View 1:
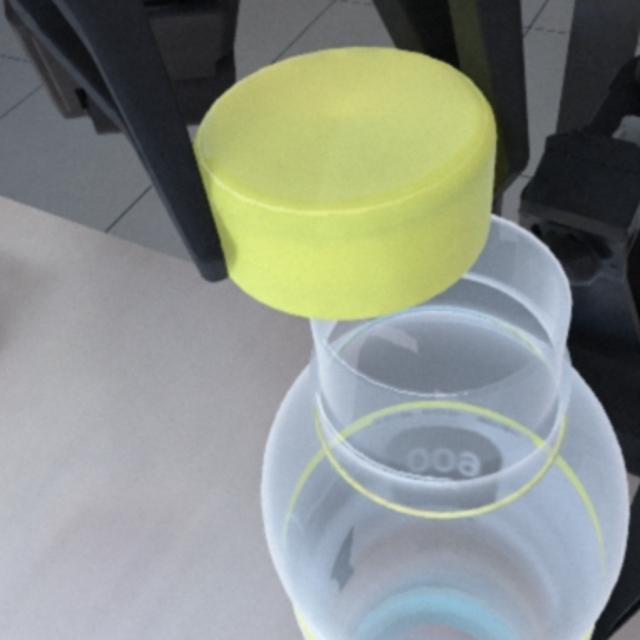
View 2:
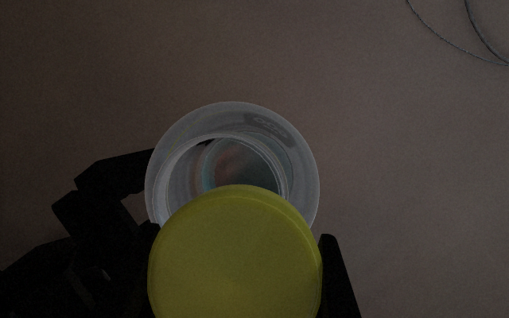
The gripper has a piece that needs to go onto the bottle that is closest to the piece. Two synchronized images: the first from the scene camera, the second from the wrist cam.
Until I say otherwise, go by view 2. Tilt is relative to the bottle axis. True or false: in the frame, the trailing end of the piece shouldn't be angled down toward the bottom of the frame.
True

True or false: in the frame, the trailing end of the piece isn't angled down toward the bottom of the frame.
False

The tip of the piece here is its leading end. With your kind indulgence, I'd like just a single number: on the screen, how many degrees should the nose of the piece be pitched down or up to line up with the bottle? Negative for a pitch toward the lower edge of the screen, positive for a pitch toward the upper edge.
-2°

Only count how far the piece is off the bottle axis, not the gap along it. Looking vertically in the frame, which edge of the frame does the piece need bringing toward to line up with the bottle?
The top edge

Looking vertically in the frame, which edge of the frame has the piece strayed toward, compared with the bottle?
The bottom edge

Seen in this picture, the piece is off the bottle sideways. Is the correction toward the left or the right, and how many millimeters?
Toward the left, 6.3 mm
